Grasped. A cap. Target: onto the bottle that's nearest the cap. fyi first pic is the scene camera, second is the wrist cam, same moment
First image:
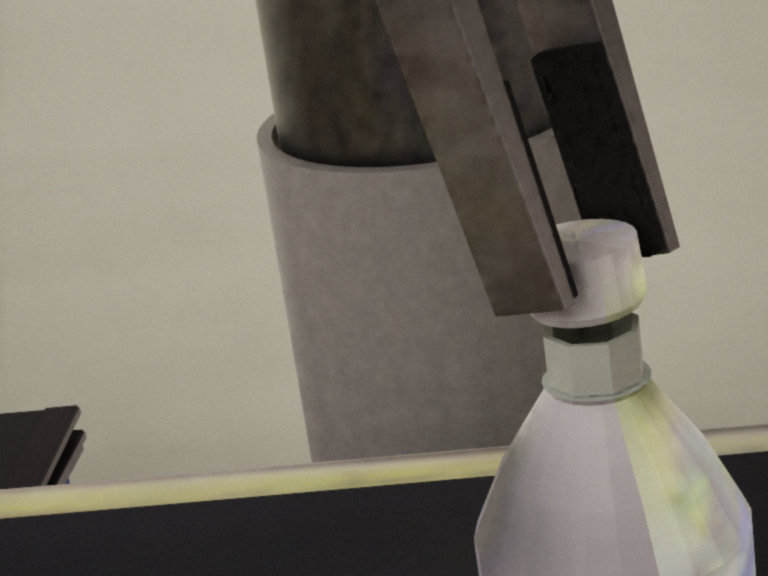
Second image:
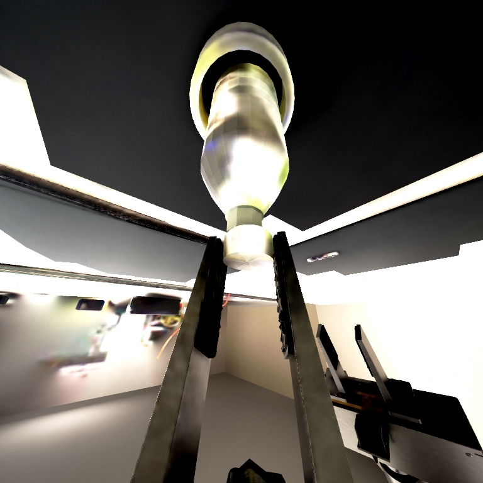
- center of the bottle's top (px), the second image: (244, 234)
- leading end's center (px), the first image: (586, 305)
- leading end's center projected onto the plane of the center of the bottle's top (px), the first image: (588, 318)
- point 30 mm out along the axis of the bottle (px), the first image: (578, 206)
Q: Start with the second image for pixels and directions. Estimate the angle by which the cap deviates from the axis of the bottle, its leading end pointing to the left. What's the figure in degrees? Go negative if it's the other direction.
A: -1
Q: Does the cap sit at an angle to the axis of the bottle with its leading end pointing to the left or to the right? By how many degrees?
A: right, 1 degree
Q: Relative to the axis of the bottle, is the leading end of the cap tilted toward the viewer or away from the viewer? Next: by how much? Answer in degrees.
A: away, 3 degrees
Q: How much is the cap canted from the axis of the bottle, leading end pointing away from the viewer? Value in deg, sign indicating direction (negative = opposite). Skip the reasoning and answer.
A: 3
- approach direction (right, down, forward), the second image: [0.01, -0.89, 0.45]
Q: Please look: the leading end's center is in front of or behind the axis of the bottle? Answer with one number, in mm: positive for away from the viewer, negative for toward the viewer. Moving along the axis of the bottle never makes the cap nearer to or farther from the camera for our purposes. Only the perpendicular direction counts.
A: -3.4
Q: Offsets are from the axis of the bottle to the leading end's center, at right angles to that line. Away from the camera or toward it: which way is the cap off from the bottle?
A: toward
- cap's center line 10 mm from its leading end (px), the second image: (248, 251)
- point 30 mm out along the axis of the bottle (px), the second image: (244, 282)
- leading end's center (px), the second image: (248, 236)
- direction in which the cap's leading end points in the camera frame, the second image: [0.03, -0.87, 0.49]
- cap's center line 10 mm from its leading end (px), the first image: (580, 266)
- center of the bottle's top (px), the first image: (590, 325)
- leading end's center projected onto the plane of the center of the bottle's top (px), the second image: (248, 231)
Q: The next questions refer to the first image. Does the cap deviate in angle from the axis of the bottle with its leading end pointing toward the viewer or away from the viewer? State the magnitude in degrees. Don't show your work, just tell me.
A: toward, 1 degree
